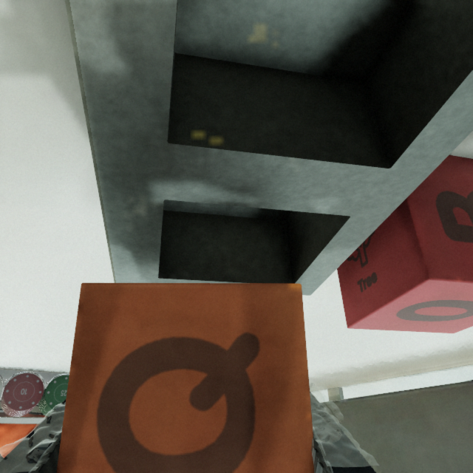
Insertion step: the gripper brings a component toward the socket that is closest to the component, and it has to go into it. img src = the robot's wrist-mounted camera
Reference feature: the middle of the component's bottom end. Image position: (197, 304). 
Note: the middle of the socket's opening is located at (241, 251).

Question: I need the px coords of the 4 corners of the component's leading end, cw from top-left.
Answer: (80, 282), (301, 281), (273, 318), (126, 320)

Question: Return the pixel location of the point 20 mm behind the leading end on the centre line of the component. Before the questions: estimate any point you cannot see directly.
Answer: (196, 378)

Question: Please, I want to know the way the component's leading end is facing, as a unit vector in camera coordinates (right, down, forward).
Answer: [-0.02, -0.93, 0.37]

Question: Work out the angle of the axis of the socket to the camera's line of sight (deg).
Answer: 63°

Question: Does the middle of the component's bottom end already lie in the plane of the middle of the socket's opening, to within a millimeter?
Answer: No

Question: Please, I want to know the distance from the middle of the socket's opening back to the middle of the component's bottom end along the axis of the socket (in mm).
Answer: 20 mm

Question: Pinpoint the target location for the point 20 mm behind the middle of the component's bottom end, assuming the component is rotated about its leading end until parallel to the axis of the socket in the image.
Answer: (195, 377)

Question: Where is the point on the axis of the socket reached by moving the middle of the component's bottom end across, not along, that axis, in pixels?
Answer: (244, 310)

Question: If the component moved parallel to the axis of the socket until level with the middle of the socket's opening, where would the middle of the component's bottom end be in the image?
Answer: (198, 243)

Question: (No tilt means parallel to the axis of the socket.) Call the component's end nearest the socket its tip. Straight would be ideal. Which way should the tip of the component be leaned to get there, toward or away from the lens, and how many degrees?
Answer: Away from the lens, 8°

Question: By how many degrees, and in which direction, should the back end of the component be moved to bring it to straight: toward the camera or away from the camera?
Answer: 8°, toward the camera

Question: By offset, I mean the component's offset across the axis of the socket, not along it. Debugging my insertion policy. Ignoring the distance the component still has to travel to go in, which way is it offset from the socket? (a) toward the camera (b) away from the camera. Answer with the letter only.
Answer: a

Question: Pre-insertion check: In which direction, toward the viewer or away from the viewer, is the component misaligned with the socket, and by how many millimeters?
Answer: Toward the viewer, 6 mm

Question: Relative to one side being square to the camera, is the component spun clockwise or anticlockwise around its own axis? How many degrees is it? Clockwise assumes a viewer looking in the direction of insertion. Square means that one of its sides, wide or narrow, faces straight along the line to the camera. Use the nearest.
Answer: Anticlockwise, 3°

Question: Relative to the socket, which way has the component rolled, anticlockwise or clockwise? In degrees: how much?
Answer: Anticlockwise, 9°
